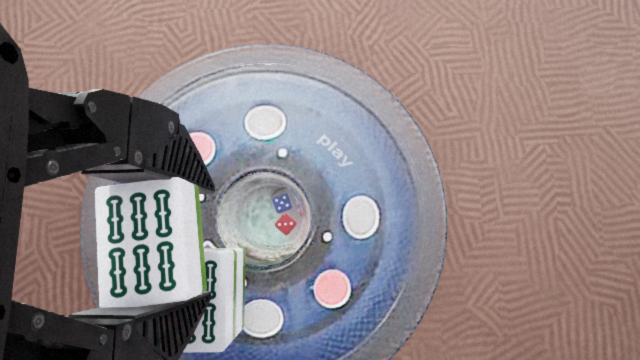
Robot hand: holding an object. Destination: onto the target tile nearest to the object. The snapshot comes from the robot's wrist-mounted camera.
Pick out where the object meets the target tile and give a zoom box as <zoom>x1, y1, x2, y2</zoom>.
<zoom>20, 20, 360, 360</zoom>
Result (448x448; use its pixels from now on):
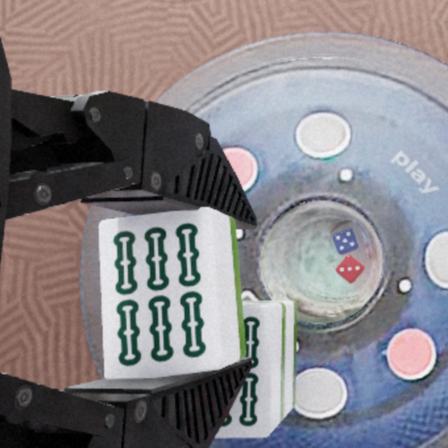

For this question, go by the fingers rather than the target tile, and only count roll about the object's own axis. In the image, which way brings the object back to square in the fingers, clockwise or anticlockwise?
clockwise

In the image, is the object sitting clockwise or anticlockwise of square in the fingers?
anticlockwise

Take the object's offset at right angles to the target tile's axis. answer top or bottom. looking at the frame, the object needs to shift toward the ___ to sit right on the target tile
bottom

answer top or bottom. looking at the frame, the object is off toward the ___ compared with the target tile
top

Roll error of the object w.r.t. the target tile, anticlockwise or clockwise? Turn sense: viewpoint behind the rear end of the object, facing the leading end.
Anticlockwise

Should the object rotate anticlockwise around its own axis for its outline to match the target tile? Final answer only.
No

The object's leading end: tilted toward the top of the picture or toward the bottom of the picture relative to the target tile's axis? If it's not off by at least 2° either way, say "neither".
neither

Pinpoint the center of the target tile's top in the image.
(224, 370)

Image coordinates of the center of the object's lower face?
(191, 292)

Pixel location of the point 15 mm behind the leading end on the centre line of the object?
(172, 292)

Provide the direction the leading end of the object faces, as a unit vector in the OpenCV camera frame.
[0.00, 0.15, 0.99]

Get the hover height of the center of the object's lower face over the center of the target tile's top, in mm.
20.5

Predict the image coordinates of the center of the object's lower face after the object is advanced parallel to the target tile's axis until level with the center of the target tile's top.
(212, 291)

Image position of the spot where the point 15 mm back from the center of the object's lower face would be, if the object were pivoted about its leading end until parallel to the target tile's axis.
(172, 293)

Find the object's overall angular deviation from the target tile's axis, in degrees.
1
